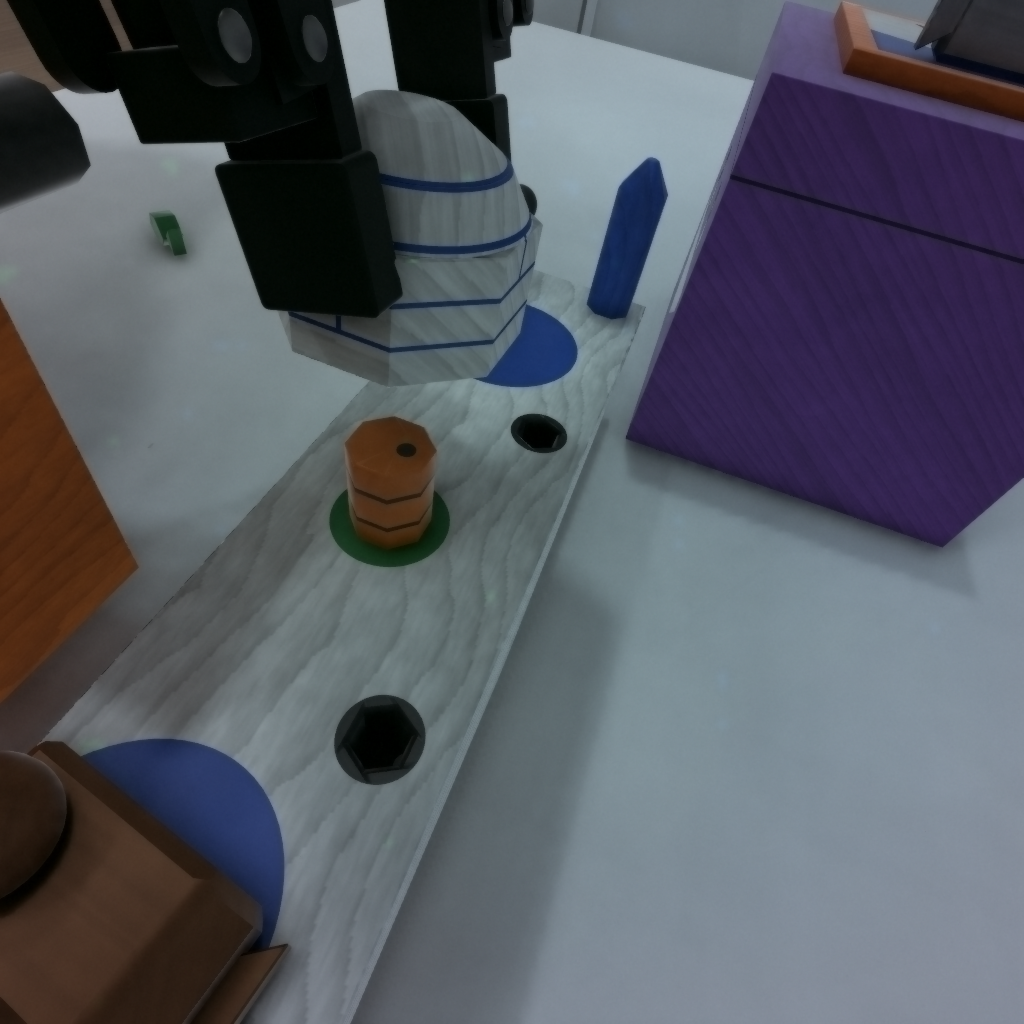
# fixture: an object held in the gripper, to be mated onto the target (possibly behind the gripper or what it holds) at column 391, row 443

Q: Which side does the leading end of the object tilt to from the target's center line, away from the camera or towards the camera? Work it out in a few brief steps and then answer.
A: If it were straight, the object would be seen about 57° from end-on
It's seen about 61° from end-on
Its tail end leans 61 - 57 = 4° away from the camera, so its leading end points towards the camera
Final answer: towards
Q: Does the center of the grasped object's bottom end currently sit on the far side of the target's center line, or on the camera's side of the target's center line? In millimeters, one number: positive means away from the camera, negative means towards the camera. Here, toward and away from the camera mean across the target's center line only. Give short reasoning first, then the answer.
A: Leading end at x=400, y=317, target at x=391, y=443
Gap along the axis ≈ 17.3 mm
Pushed straight on, it lands at x=399, y=397
Its miss has a component of 46.0 px away from the camera
Scale that way ≈ 3.66 px/mm
Offset = 46.0 / 3.66 = 12.6 mm
Final answer: 12.6
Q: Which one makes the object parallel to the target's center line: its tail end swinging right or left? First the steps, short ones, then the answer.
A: Leading end at x=400, y=317
30 mm back along its center line: x=411, y=112
If it were straight, that would be at x=402, y=115
The difference has a component of 8.7 px right
At about 7.75 px/mm, that's 8.7 / 7.75 = 1.1 mm
Its tail end leans asin(1.1 / 30) = 2° that way, so its leading end points left
Final answer: left
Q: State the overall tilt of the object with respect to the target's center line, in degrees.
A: 4 deg
